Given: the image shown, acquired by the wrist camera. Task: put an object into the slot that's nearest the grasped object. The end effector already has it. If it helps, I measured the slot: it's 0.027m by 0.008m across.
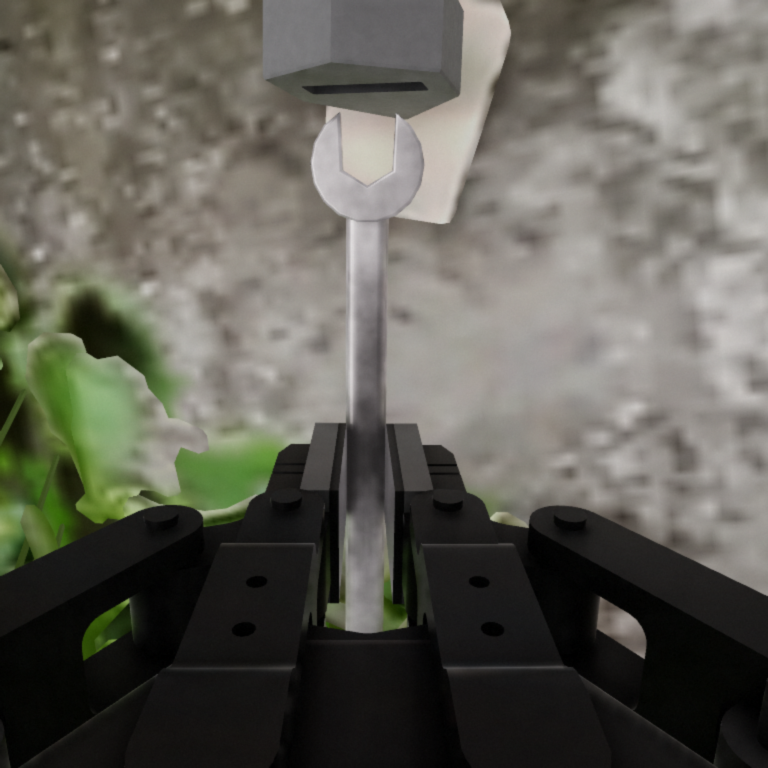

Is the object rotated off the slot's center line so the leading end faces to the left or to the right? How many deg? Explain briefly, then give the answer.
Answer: Leading end at x=368, y=113
50 mm back along its center line: x=366, y=359
If it were straight, that would be at x=362, y=360
The difference has a component of 3.6 px to the right
At about 4.69 px/mm, that's 3.6 / 4.69 = 0.8 mm
Its tail end leans asin(0.8 / 50) = 1° that way, so its leading end points to the left
So: 1° left
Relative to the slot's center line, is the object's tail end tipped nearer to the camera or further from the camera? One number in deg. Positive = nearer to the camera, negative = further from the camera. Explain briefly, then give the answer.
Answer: Leading end at x=368, y=113
50 mm back along its center line: x=366, y=359
If it were straight, that would be at x=362, y=360
The difference has a component of 1.1 px further from the camera
At about 0.66 px/mm, that's 1.1 / 0.66 = 1.7 mm
Its tail end leans asin(1.7 / 50) = 2° that way, so its leading end points nearer to the camera
So: -2
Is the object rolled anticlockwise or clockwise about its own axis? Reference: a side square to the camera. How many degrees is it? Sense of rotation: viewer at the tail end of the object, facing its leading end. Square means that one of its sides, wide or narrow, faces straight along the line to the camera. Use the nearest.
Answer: 1° anticlockwise
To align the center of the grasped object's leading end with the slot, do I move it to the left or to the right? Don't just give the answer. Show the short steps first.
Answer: Leading end at x=368, y=113, slot at x=364, y=88
Gap along the axis ≈ 7.7 mm
Pushed straight in, it lands at x=369, y=72
Its miss has a component of 3.7 px to the right
Scale that way ≈ 4.81 px/mm
Offset = 3.7 / 4.81 = 0.8 mm
So: Left
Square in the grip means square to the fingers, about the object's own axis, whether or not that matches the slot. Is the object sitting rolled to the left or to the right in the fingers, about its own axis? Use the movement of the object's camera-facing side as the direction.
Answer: Left
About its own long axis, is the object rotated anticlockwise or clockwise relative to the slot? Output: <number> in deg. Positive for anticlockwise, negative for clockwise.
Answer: -16
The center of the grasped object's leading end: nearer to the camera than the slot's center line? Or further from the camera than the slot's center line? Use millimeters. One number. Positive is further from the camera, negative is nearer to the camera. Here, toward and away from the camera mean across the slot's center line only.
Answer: -13.9
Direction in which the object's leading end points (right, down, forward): [0.01, -0.98, -0.21]
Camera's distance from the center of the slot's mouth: 16.9 cm
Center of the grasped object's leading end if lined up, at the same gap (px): x=364, y=125
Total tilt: 2°
